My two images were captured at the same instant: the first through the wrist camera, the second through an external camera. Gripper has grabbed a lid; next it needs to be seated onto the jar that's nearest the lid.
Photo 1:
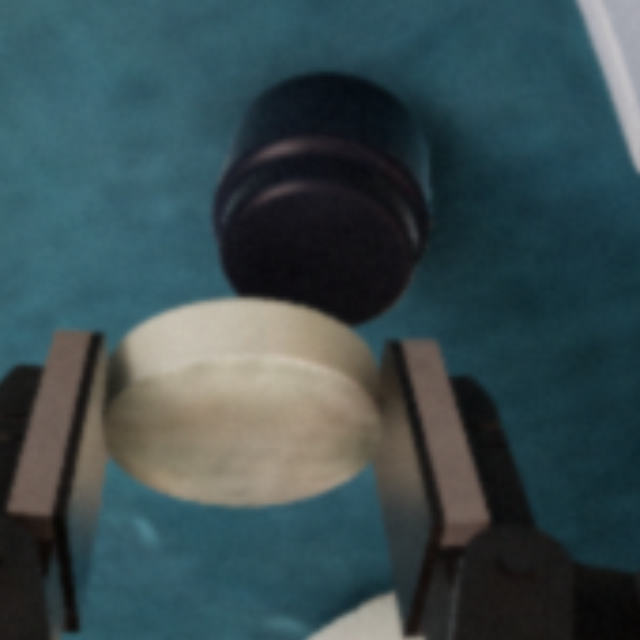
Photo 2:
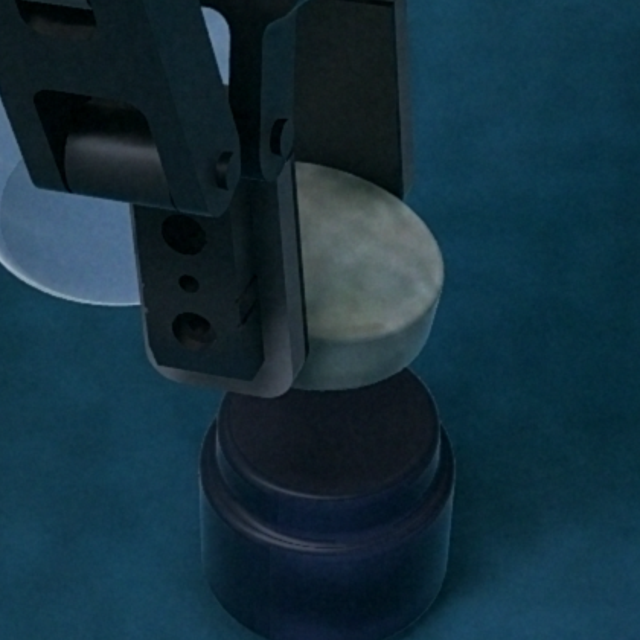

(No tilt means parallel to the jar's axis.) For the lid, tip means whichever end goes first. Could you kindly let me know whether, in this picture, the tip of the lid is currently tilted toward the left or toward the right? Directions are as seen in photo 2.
The tip is tilted toward the left.
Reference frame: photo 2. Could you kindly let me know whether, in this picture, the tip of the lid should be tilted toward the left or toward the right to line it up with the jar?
The tip should be tilted toward the right.
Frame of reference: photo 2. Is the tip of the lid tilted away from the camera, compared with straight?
No
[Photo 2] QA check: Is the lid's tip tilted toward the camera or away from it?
The tip is tilted 6° toward the camera.
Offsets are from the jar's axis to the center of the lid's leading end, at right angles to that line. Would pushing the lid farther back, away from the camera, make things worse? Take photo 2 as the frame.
No
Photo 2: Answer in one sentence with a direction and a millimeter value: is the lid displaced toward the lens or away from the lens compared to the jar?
It is displaced 6.7 mm toward the lens.
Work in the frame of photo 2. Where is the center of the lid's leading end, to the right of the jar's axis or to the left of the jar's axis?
left
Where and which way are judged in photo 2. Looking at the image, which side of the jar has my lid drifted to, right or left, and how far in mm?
Left, 5.3 mm
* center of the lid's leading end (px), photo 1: [242, 383]
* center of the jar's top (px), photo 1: [315, 264]
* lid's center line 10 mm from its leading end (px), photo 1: [242, 440]
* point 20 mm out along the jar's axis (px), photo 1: [304, 344]
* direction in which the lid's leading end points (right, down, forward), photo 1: [-0.01, -0.61, 0.79]
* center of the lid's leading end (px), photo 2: [296, 299]
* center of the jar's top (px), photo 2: [328, 416]
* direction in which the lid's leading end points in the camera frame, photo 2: [-0.22, 0.73, 0.65]
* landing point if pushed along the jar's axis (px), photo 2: [293, 447]
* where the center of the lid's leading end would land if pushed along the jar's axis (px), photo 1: [270, 246]
